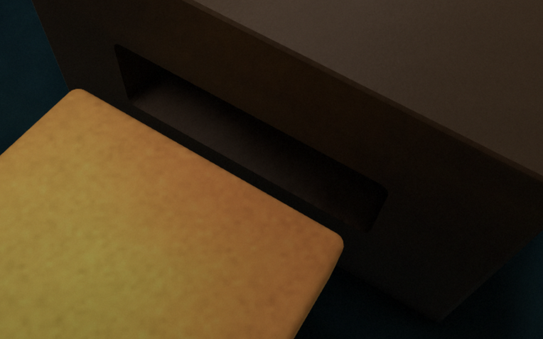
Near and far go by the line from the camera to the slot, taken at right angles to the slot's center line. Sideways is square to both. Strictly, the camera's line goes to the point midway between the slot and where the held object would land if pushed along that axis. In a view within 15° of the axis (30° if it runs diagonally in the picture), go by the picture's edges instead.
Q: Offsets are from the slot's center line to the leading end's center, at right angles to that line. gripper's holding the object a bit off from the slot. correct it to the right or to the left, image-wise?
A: to the right
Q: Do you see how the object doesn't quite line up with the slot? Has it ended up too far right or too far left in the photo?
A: It's ended up too far left.
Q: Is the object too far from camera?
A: No
